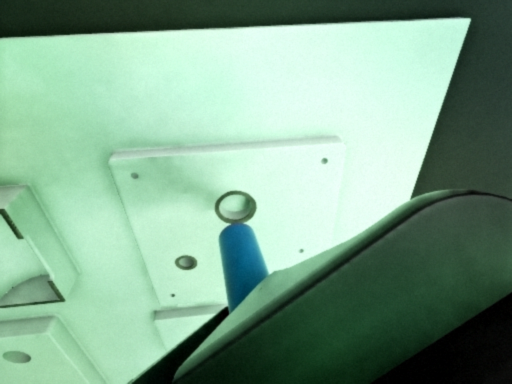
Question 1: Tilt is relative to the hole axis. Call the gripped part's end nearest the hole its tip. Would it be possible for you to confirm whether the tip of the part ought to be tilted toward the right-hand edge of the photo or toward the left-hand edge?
It ought to be tilted toward the right-hand edge.
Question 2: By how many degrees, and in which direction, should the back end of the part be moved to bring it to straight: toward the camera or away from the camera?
9°, away from the camera
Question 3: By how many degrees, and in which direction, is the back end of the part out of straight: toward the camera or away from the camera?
9°, toward the camera
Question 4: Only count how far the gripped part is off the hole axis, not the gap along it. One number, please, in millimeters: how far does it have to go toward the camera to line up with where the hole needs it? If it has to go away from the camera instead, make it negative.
-5.1 mm
